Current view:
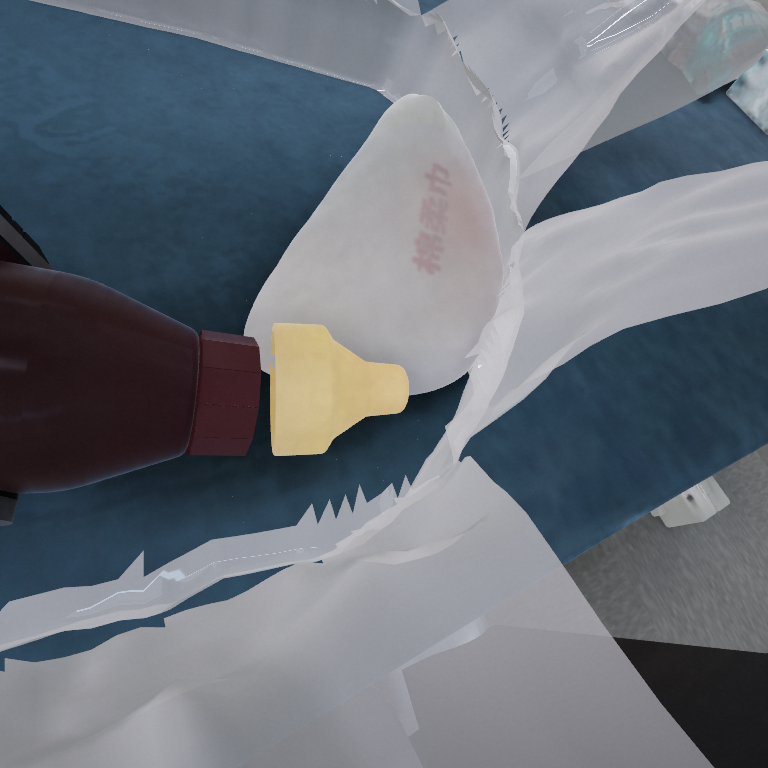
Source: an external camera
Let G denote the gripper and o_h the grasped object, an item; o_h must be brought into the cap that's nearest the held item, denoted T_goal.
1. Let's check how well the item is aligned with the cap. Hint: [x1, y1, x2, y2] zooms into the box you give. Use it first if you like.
[0, 130, 440, 570]
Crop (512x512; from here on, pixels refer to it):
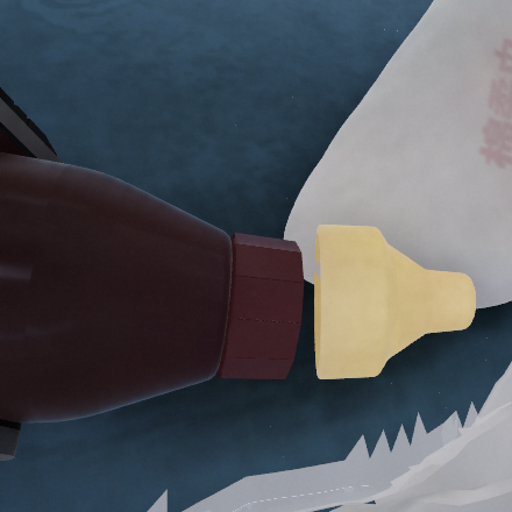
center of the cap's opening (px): (317, 301)
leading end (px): (286, 310)
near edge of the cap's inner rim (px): (321, 301)
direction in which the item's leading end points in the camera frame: [0.87, 0.10, 0.48]
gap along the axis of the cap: 8.1 mm
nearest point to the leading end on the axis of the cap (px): (287, 301)
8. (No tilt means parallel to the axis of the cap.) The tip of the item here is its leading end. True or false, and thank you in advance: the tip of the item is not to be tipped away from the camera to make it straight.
True
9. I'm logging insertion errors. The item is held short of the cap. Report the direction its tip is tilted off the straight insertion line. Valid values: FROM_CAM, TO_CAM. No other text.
FROM_CAM
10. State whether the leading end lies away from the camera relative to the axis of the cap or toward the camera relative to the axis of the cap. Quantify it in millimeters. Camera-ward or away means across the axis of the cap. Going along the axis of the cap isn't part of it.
Can't tell exactly from this view: probably between 10.0 mm toward and 19.0 mm away. A closer look or another angle would help.
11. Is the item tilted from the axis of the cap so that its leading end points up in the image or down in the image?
down
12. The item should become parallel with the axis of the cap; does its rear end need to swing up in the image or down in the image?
down
